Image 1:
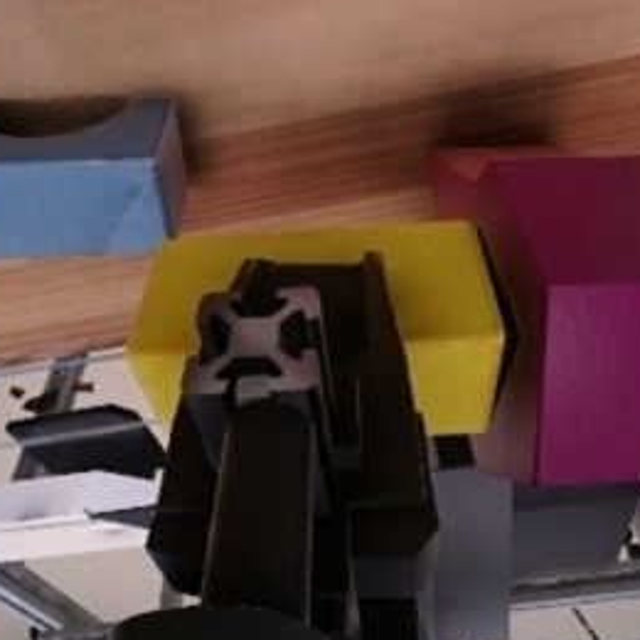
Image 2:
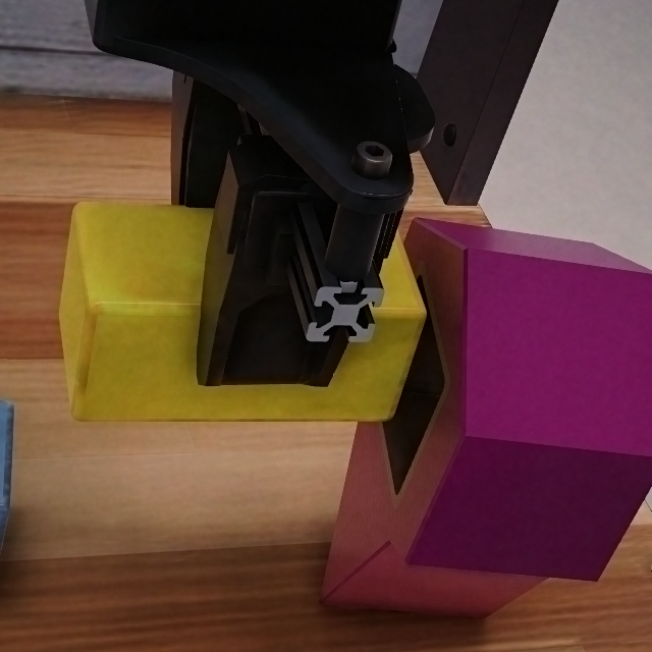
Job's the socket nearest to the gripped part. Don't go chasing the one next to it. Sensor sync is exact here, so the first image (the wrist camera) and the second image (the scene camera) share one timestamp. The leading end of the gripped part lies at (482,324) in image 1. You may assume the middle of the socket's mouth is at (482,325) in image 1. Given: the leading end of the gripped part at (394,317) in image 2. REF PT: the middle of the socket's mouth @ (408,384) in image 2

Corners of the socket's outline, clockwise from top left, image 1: (477,221), (521,336), (487,431), (455,317)
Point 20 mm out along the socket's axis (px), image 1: (385,329)
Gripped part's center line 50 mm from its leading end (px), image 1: (216,338)
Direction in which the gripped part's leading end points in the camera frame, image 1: [1.00, -0.06, -0.08]
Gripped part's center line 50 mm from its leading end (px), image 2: (129,312)
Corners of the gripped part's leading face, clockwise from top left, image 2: (394,209), (431,312), (394,425), (362,320)
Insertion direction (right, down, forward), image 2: [0.96, 0.12, 0.25]
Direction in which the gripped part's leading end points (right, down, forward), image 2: [0.96, 0.01, 0.28]
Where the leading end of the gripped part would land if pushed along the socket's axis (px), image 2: (413,319)
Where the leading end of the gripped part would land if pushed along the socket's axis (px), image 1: (502,324)

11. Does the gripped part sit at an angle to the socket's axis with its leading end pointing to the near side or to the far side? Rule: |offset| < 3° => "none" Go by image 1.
Near side

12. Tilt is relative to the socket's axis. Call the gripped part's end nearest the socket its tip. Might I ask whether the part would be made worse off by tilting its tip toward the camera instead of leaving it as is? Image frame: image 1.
Yes

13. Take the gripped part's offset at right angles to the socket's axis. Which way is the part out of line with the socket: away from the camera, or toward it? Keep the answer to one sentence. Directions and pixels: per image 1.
It is out of line toward the camera.

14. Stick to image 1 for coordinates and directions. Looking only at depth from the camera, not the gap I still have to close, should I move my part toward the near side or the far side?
Toward the far side.
